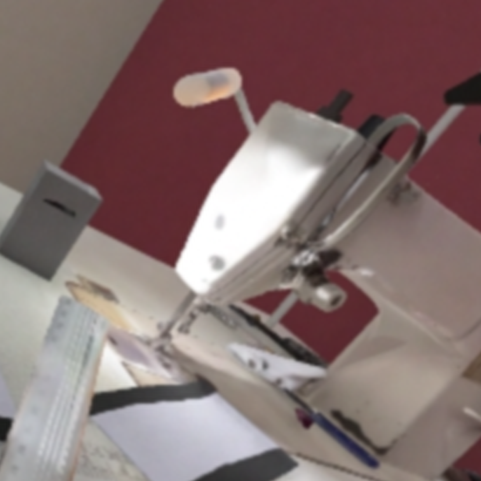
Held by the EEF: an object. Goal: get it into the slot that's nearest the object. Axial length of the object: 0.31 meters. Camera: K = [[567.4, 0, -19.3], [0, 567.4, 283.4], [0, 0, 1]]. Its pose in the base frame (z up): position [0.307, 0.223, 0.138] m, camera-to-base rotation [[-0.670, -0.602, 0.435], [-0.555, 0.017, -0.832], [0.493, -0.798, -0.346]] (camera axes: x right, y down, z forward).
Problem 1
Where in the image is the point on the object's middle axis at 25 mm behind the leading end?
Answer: (77, 337)
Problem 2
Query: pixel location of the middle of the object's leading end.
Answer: (86, 307)
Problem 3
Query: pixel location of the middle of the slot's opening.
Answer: (59, 206)
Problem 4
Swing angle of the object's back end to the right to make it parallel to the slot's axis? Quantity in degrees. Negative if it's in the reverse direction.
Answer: 16
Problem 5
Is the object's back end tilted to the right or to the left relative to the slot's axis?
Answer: Left
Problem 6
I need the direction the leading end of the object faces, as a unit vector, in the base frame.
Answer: [0.45, -0.83, 0.33]
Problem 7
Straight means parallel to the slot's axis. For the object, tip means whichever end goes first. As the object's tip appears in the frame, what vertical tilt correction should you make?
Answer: Tip tilted down
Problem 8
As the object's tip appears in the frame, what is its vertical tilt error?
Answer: Tip tilted up
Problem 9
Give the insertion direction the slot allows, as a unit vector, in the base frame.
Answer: [0.59, -0.81, 0.00]
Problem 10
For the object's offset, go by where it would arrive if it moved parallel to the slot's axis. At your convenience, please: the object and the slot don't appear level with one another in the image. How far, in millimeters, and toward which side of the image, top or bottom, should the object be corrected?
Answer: Toward the top, 3 mm
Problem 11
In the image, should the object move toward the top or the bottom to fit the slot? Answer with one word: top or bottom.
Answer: top
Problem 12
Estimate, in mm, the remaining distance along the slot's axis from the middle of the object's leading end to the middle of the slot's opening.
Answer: Hard to tell when looking along the axis: about 193 to 243 mm. A look from the side would settle it.
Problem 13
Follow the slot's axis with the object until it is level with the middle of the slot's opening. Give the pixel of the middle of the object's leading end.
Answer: (58, 210)
